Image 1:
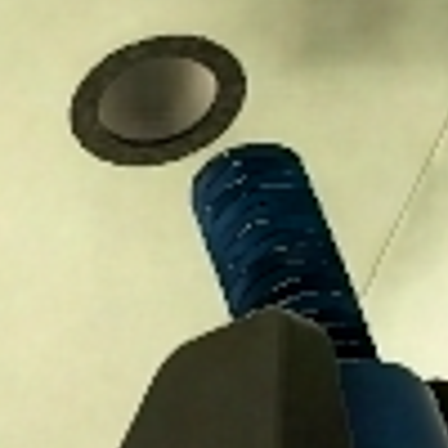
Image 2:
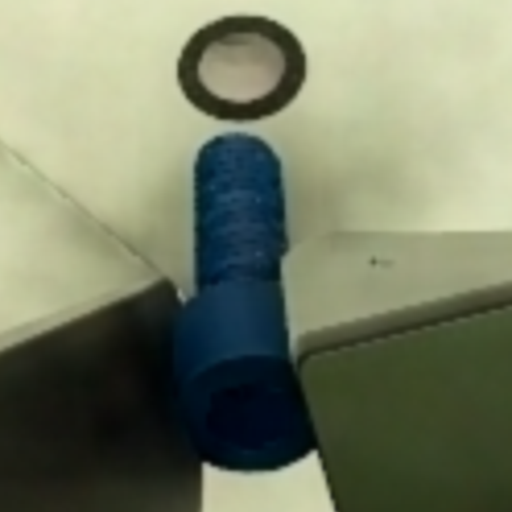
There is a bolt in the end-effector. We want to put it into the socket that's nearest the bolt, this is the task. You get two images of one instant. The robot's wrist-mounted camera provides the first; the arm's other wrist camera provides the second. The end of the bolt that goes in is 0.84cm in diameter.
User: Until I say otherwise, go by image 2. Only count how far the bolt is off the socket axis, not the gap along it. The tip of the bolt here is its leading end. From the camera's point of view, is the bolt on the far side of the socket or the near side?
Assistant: The far side
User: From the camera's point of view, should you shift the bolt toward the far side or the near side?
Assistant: The near side
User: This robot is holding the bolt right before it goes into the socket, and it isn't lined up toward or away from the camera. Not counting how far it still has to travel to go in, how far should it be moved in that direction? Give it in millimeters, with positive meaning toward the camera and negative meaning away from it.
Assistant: +3.8 mm
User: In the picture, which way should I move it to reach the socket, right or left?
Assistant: right
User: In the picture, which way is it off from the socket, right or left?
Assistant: left
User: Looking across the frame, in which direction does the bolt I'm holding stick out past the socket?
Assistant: To the left.
